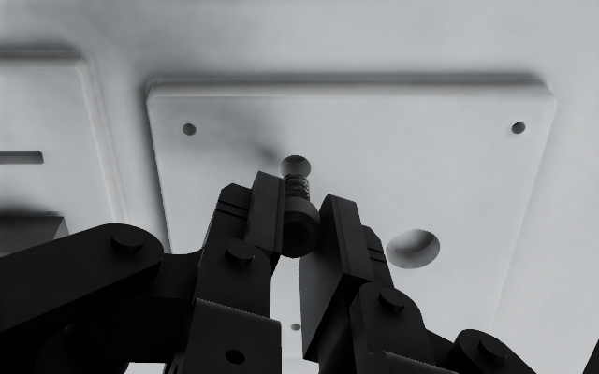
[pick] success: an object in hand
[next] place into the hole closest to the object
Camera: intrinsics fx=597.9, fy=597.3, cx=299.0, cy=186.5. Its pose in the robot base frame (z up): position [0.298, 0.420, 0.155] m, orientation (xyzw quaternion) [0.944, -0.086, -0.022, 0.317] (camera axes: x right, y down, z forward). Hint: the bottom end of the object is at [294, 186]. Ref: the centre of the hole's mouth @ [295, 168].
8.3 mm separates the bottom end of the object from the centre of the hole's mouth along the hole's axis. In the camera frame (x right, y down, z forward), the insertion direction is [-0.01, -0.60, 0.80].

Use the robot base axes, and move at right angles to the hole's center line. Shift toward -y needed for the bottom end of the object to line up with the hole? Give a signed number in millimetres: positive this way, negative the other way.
-0.1
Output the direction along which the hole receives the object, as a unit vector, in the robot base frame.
[0.00, 0.00, -1.00]
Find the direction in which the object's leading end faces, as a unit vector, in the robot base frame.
[-0.03, -0.23, -0.97]
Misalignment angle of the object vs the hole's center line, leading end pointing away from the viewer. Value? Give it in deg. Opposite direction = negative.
13
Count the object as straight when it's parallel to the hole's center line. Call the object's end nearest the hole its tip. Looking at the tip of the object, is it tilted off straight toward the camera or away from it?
Away
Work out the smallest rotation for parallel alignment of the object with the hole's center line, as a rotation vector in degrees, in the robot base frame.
[13, -2, 0]
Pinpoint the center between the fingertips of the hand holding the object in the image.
[291, 232]
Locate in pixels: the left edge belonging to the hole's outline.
[279, 168]
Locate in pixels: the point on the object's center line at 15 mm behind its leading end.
[294, 210]
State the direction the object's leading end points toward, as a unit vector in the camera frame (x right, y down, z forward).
[0.00, -0.41, 0.91]
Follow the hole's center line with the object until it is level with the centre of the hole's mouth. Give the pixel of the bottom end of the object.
[294, 168]
